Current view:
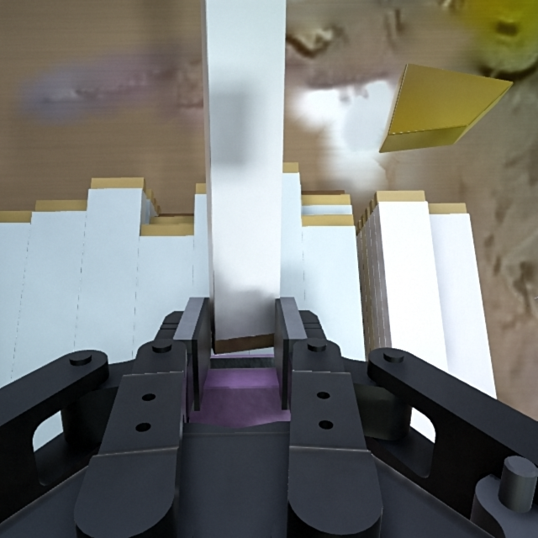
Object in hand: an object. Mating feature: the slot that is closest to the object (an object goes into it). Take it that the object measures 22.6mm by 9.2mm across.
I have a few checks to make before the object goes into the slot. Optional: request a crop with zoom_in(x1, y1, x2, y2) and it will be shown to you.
zoom_in(50, 100, 340, 390)
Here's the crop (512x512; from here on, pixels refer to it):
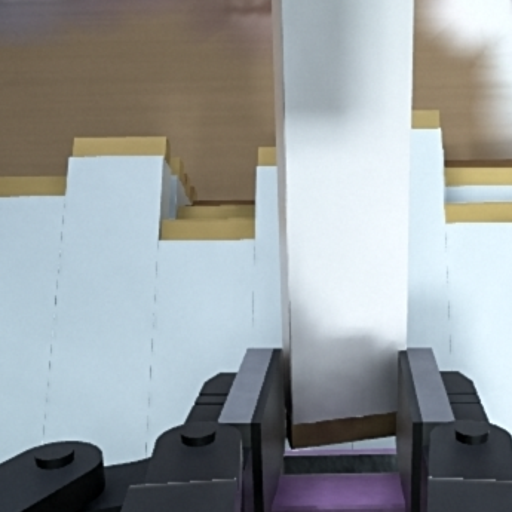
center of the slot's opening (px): (345, 463)
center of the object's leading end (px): (344, 437)
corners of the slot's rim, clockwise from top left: (283, 455), (409, 453), (412, 472), (276, 474)
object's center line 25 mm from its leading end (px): (343, 320)
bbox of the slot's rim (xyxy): [276, 453, 412, 474]
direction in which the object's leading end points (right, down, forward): [-0.01, 0.95, 0.31]
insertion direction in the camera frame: [0.01, 1.00, 0.09]
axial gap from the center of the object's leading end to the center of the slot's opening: 5.4 mm
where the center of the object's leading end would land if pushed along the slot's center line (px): (345, 463)
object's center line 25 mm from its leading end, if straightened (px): (342, 314)
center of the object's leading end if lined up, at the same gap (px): (345, 437)
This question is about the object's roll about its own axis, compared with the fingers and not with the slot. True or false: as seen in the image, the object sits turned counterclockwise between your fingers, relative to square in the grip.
True
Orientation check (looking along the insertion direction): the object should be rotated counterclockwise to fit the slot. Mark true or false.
False
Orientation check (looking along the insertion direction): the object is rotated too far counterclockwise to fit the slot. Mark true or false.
True
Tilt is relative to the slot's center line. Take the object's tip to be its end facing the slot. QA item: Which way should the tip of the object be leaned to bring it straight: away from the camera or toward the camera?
The tip should be leaned 12.7° toward the camera.
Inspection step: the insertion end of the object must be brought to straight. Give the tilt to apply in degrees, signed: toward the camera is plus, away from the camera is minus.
12.7°
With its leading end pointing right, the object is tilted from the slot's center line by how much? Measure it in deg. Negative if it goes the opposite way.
-0.6
